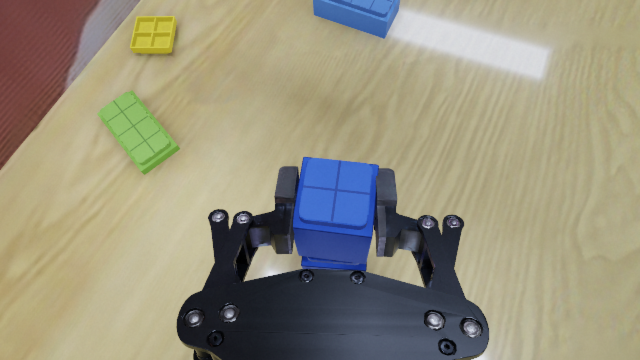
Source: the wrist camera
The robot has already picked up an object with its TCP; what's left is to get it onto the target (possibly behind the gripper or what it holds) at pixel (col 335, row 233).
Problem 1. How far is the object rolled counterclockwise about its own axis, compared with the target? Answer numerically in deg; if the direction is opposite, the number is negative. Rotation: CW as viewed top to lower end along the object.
-3.0
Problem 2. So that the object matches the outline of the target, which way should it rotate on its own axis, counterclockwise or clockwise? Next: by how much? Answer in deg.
3.0° counterclockwise
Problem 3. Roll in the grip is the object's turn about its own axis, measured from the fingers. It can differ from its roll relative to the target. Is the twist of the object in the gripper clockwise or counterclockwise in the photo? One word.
clockwise
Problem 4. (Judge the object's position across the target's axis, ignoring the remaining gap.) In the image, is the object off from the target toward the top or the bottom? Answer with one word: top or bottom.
top
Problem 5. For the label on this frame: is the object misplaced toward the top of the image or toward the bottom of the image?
Top
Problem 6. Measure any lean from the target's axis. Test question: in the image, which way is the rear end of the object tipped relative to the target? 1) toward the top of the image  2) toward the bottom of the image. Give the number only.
1
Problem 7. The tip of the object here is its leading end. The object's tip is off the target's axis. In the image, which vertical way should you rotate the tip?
Up
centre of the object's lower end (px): [336, 227]
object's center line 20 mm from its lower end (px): [336, 212]
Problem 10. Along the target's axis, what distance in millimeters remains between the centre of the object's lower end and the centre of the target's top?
Hard to tell from nearly end-on: probably 0 to 20 mm. A look from the side would settle it.
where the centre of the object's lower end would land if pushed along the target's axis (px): [336, 229]
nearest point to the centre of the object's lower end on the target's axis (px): [335, 232]
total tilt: 4.1°
